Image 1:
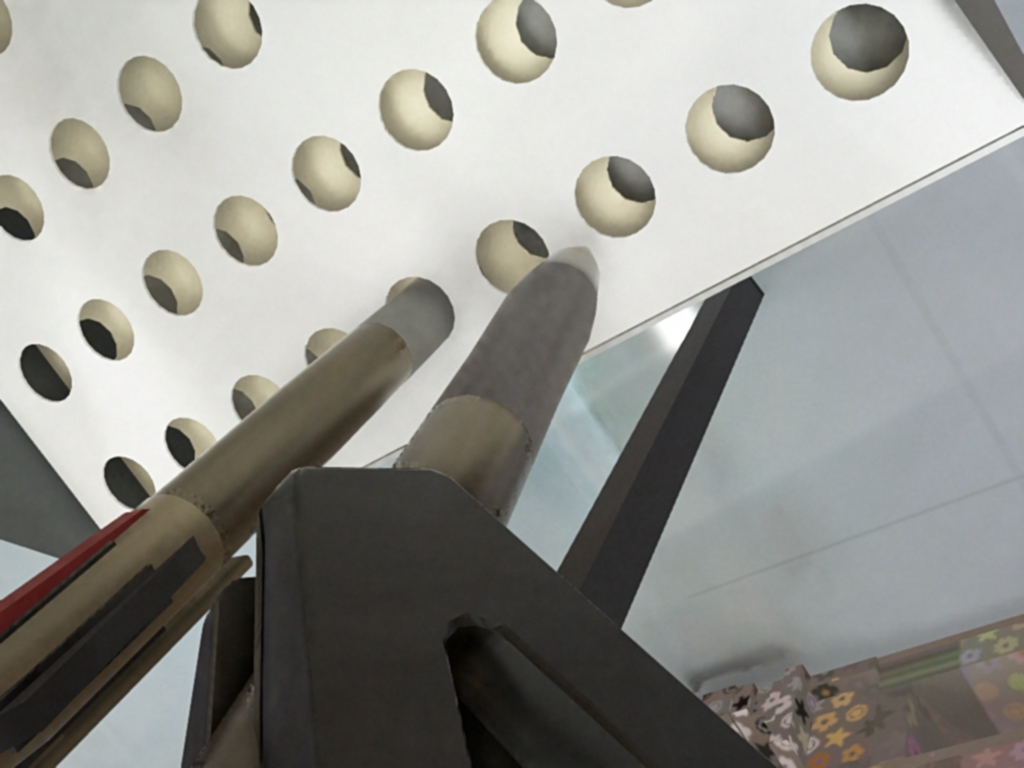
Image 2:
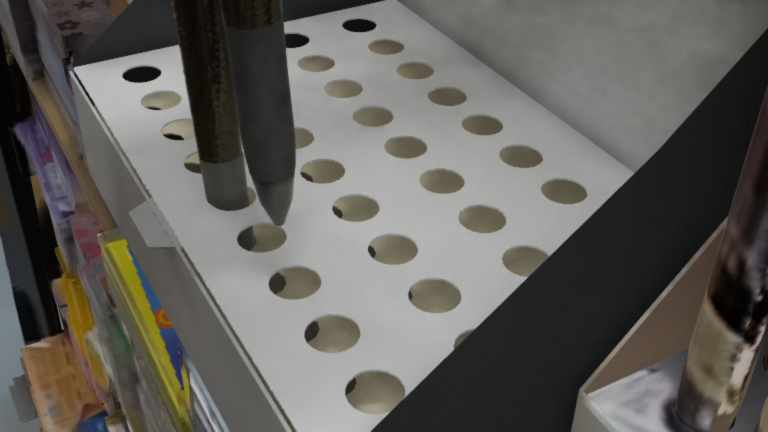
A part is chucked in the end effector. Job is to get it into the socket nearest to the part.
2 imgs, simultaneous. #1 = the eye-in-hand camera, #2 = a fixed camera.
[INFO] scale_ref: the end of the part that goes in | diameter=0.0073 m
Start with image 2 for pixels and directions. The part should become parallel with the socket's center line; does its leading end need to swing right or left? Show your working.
Leading end at (279, 222)
30 mm back along its center line: (264, 106)
If it were straight, that would be at (271, 99)
The difference has a component of 7.4 px left
At about 5.17 px/mm, that's 7.4 / 5.17 = 1.4 mm
Its back end leans asin(1.4 / 30) = 3° that way, so its leading end points right
Final answer: Left
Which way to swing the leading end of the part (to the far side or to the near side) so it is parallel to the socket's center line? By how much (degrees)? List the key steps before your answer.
If it were straight, the part would be seen about 53° from end-on
It's seen about 49° from end-on
Its back end leans 53 - 49 = 4° to the near side, so its leading end points to the far side
Final answer: 4° to the near side
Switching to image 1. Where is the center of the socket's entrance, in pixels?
(614, 197)
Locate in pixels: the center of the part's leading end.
(583, 254)
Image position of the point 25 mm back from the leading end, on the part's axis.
(538, 334)
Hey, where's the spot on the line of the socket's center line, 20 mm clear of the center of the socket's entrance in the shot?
(573, 242)
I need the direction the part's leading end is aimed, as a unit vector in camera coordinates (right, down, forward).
[0.25, -0.45, 0.86]
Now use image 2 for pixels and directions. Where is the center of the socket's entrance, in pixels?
(294, 282)
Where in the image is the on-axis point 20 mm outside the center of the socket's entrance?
(291, 210)
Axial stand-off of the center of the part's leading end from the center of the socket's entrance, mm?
16.9 mm
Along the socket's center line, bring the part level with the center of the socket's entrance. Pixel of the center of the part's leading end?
(283, 282)
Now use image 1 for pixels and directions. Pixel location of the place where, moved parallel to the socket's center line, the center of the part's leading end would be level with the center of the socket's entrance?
(616, 215)
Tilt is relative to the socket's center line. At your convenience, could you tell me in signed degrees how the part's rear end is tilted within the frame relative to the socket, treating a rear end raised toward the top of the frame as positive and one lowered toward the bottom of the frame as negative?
-2°
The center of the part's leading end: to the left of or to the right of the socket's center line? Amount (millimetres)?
0.4 mm right
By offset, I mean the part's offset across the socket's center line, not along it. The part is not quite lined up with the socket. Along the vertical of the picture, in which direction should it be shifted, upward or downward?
Upward
